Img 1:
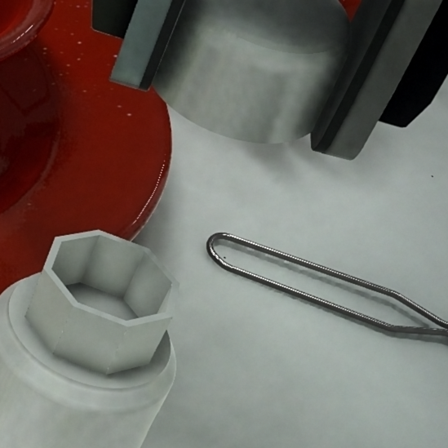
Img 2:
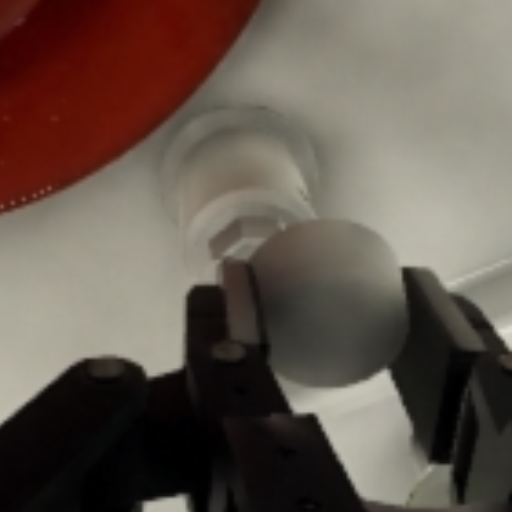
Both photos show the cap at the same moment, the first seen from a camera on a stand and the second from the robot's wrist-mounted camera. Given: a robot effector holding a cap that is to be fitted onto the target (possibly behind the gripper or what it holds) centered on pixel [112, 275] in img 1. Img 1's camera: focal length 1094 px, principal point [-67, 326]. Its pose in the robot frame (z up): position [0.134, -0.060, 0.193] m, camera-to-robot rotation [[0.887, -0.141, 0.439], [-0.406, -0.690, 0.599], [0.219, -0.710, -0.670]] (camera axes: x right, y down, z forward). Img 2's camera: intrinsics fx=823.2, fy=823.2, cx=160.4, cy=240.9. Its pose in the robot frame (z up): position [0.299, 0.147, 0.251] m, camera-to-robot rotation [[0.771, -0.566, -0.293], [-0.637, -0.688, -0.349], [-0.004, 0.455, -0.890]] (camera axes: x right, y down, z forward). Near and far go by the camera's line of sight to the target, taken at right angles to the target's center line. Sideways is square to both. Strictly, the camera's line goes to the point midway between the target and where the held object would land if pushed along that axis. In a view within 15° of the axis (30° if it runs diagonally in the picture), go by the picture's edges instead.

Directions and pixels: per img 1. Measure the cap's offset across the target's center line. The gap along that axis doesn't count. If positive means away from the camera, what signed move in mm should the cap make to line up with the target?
-19.8 mm

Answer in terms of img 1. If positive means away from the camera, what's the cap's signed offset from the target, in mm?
+19.8 mm

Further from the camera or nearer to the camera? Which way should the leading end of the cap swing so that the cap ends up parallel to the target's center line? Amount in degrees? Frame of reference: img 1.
Nearer, 7°

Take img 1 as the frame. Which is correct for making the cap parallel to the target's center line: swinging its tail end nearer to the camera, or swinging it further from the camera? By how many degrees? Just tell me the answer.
Further, 7°

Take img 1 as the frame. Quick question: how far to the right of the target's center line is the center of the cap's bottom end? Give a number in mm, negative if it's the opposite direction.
+5.3

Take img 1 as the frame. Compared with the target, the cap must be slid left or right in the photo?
Left

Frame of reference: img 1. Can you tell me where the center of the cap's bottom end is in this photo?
[234, 82]

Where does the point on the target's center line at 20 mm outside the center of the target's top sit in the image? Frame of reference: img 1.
[151, 188]

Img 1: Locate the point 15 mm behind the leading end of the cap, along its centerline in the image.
[268, 8]

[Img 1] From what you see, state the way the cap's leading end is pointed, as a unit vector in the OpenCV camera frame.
[-0.16, 0.64, 0.75]

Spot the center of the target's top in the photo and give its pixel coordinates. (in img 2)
[258, 282]

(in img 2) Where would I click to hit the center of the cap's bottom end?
[320, 285]

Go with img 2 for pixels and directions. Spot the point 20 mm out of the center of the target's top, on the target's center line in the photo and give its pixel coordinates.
[267, 326]

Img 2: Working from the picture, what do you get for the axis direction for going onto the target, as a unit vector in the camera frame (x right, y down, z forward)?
[0.00, -0.46, 0.89]

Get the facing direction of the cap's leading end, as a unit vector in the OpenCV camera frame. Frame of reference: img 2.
[0.03, -0.56, 0.83]

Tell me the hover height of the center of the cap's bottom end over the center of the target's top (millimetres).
34.0 mm

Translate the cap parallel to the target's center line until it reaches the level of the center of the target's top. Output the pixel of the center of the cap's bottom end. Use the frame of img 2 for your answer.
[296, 214]

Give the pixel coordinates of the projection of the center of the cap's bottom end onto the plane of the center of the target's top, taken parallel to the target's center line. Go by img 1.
[164, 232]

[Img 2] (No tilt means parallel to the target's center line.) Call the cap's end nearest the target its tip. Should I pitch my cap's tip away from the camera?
Yes.

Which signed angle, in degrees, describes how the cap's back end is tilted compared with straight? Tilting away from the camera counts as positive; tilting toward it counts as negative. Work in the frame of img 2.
+6°

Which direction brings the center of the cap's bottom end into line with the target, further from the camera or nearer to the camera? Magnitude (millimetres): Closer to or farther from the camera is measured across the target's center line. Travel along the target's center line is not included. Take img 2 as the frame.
Further, 15.9 mm

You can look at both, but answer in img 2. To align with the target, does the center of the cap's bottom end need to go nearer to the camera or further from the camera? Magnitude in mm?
Further, 15.9 mm
